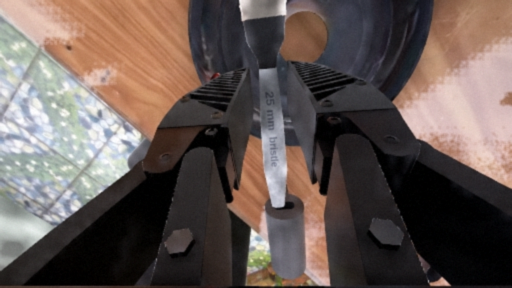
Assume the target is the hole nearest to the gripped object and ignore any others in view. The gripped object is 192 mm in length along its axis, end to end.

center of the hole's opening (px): x=284, y=205
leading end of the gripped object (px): x=278, y=204
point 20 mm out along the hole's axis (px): x=282, y=183
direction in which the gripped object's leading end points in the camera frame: [0.11, 0.90, 0.43]
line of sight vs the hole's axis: 50°
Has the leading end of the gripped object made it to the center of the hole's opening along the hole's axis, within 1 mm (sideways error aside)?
no
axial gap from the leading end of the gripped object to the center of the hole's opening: 7.3 mm
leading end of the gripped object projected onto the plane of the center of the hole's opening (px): x=278, y=212
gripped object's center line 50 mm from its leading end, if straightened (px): x=272, y=141
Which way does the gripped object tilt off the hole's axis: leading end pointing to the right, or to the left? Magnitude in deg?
left, 1°
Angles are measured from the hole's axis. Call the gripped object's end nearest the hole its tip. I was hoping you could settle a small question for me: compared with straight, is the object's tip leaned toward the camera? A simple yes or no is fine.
No
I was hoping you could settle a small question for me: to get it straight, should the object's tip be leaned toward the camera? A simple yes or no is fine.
Yes
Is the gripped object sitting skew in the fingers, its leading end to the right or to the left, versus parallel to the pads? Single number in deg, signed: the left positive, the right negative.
0
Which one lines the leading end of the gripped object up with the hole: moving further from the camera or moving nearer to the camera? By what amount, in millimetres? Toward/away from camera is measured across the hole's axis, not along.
further, 7.2 mm
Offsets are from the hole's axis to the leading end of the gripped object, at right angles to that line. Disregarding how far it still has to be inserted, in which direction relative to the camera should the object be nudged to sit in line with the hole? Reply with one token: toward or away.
away
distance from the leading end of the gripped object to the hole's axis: 8.3 mm
